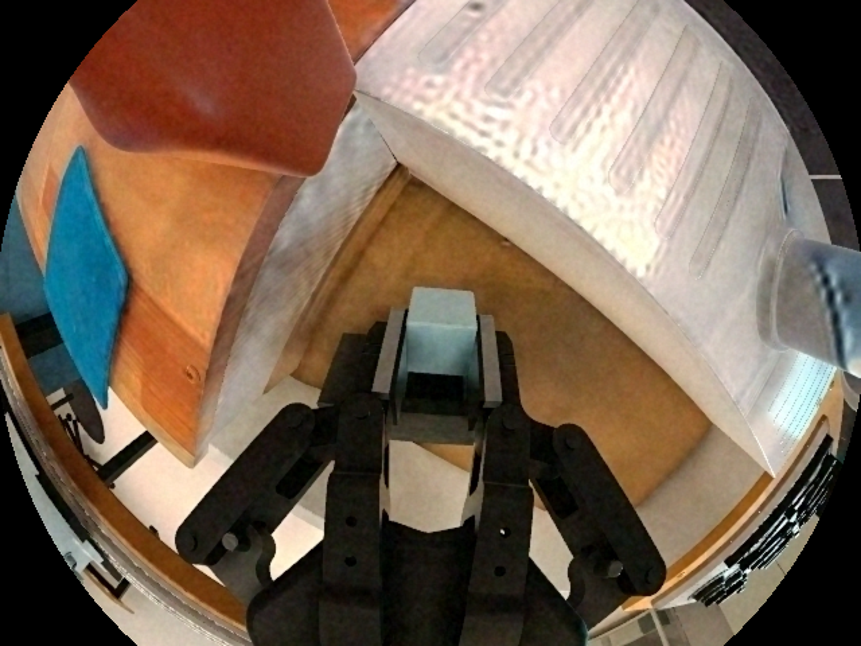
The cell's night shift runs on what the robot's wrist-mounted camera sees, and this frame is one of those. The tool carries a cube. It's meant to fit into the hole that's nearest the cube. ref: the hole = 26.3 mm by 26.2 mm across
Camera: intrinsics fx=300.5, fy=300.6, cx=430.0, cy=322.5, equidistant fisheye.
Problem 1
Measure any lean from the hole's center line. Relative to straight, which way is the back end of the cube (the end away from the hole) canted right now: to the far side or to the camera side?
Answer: Far side
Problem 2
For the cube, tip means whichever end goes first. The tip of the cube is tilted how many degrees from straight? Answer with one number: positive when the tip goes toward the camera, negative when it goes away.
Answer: +4°
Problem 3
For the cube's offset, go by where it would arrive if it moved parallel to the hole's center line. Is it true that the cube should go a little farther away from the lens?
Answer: No
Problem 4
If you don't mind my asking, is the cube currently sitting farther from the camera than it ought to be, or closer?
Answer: farther
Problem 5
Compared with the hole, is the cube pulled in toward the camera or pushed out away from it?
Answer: Pushed out
